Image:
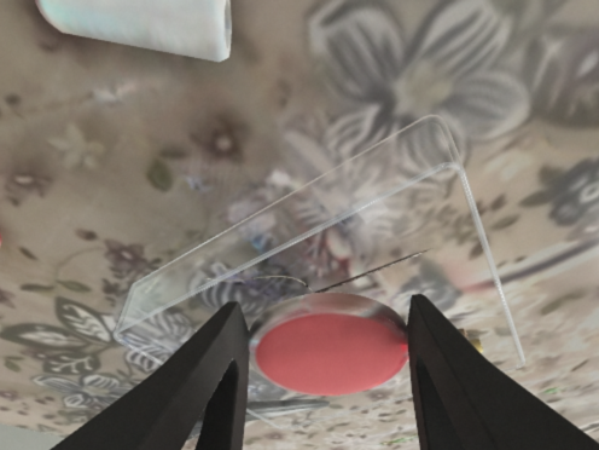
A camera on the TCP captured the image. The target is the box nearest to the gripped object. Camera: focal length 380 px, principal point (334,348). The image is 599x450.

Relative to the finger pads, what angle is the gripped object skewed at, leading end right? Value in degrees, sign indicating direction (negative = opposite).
-1
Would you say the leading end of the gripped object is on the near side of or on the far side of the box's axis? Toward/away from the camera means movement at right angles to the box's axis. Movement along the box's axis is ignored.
near side
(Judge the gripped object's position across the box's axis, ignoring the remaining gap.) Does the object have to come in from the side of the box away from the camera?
No
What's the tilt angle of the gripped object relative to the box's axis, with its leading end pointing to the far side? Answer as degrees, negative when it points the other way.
-1
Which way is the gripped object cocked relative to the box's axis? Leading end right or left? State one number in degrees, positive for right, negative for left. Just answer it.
-1
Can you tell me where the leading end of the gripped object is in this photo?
(329,344)
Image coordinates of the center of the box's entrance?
(333,351)
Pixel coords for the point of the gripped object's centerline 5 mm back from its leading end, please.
(329,358)
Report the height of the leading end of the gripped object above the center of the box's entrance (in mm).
2
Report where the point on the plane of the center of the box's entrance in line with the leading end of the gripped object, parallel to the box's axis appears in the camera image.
(328,338)
